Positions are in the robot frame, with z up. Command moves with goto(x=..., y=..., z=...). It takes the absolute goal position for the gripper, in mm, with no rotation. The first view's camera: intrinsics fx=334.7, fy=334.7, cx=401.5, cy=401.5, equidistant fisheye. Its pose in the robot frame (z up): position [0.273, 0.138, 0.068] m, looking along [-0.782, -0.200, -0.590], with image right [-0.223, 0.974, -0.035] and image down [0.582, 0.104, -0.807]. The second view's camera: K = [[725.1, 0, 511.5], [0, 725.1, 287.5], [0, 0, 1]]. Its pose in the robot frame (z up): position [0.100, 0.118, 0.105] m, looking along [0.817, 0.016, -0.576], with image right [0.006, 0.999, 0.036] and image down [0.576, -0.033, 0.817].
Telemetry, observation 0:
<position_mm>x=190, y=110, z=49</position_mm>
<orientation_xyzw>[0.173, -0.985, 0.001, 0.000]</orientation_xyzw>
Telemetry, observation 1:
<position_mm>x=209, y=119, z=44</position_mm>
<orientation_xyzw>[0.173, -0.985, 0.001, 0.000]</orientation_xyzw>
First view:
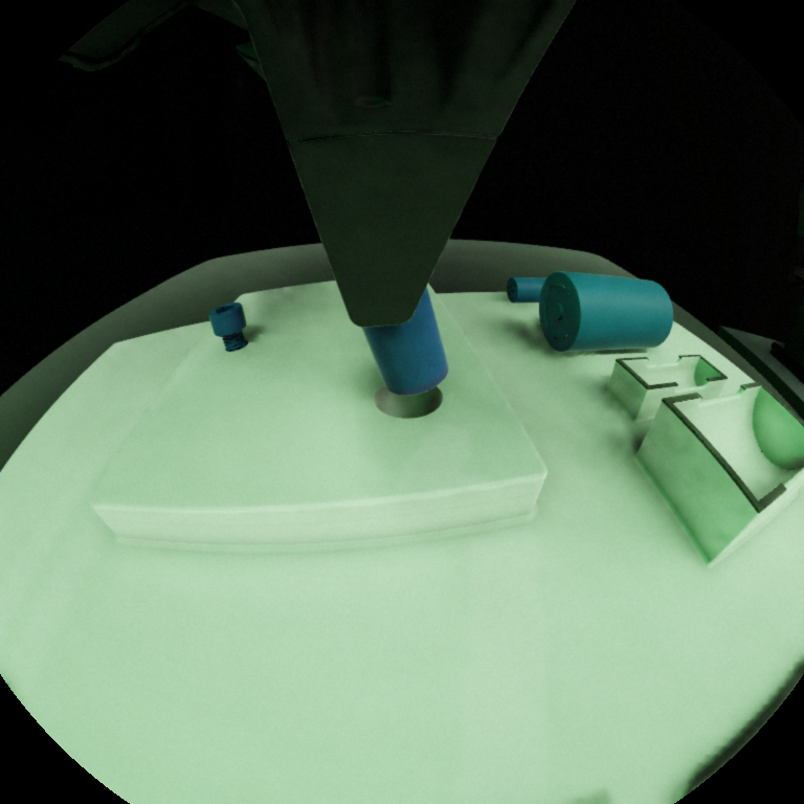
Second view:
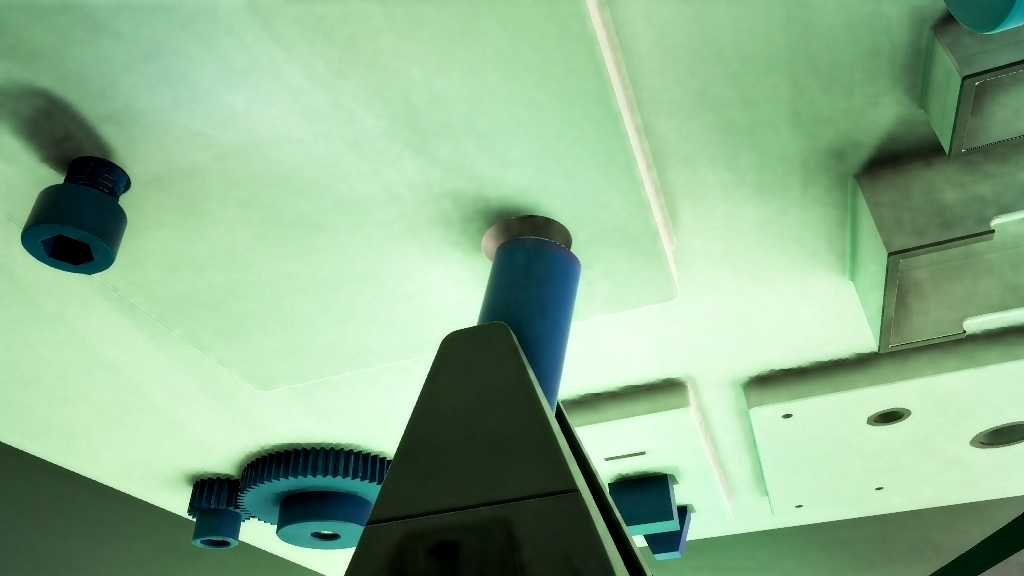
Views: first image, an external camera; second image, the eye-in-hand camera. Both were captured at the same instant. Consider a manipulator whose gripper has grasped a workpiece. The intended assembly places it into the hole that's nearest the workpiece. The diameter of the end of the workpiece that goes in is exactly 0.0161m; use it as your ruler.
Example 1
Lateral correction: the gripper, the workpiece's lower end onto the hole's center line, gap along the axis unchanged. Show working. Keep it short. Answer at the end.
Now at x=209, y=119, z=44
Move by x=2, y=-2, z=0
x: 209 + 2 = 211
y: 119 - 2 = 117
z: 44 + 0 = 44
So: goto(x=211, y=117, z=44)
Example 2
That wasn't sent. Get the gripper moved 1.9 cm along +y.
goto(x=209, y=138, z=44)
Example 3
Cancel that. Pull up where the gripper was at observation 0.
x=190, y=110, z=49
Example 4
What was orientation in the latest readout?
[0.173, -0.985, 0.001, 0.000]
